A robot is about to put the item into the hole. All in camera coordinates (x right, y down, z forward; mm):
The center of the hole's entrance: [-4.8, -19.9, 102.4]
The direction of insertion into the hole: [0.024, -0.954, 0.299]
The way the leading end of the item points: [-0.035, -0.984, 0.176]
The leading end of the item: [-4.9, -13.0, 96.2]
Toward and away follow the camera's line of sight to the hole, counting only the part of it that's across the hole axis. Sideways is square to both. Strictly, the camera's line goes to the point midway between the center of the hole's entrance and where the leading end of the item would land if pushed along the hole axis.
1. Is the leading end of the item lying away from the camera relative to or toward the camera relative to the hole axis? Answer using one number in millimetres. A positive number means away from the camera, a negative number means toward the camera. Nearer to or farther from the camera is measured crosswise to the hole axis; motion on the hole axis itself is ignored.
-3.8

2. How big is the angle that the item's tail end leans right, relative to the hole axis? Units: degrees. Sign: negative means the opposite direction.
4

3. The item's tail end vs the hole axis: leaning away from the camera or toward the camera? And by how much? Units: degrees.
Away, 7°
